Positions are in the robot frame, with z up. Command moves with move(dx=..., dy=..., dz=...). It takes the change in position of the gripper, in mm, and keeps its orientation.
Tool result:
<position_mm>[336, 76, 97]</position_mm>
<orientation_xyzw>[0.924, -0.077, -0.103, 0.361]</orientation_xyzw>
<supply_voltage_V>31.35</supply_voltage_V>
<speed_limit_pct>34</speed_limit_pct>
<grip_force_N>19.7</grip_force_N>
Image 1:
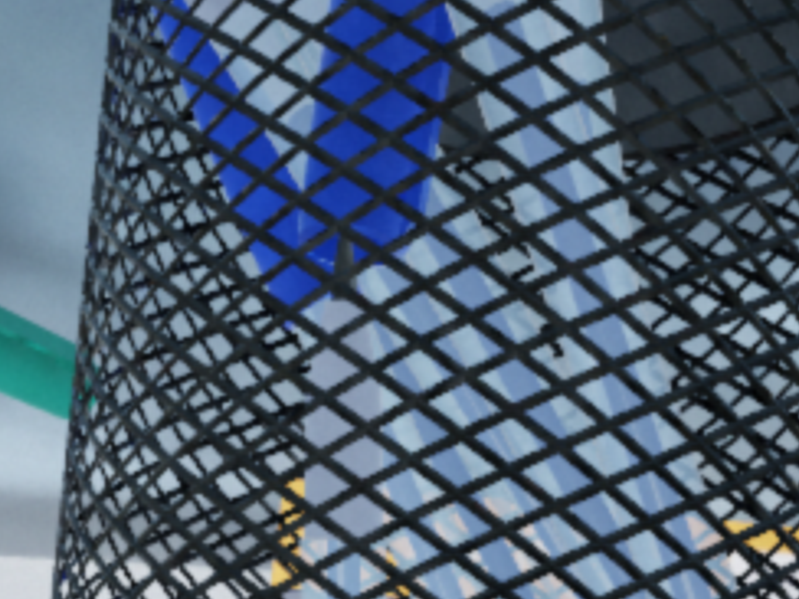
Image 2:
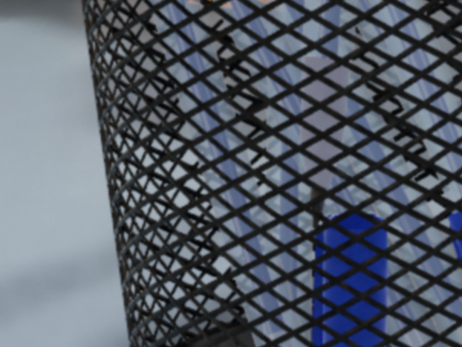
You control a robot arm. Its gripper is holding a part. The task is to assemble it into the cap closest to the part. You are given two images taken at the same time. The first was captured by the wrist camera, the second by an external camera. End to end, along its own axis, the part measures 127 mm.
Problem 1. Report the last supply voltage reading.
31.35 V
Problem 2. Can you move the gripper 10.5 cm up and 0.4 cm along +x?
move(dx=4, dy=0, dz=105)
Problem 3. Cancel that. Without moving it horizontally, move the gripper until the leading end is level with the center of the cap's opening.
move(dx=0, dy=0, dz=-2)
